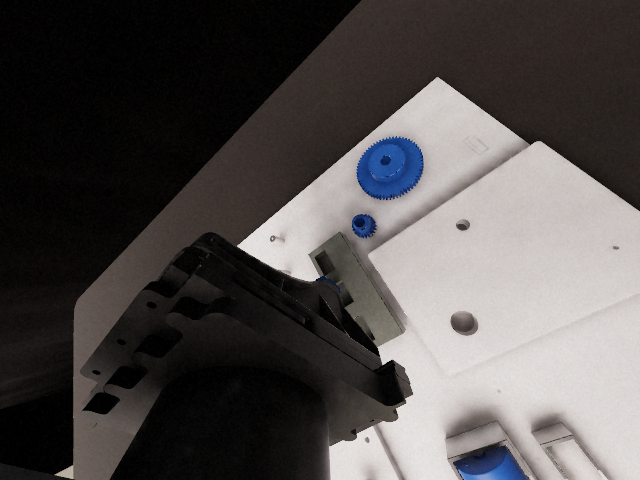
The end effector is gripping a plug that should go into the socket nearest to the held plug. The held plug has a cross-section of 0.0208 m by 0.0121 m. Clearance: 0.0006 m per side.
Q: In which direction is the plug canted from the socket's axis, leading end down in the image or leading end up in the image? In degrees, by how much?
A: Can't tell exactly from this view: probably between 25 degrees up and 4 degrees down. I'd look again from closer, or from another side.

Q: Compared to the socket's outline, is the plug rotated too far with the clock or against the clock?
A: against

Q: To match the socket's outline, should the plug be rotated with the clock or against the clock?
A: with

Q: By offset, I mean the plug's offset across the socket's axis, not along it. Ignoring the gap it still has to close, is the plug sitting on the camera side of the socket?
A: No

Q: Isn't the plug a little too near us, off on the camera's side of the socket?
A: No

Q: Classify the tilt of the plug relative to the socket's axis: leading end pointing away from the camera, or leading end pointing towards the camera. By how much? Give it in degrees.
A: Unclear from this view: probably between 7 degrees towards and 22 degrees away. A closer look or another angle would help.
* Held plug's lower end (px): [332, 286]
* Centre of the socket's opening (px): [341, 294]
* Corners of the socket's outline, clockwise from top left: [330, 287], [341, 279], [354, 301], [342, 309]
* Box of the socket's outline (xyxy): [330, 279, 354, 309]
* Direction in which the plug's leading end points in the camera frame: [0.39, -0.03, 0.92]
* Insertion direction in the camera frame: [0.44, 0.19, 0.88]
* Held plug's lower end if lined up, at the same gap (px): [339, 294]
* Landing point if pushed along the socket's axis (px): [334, 286]
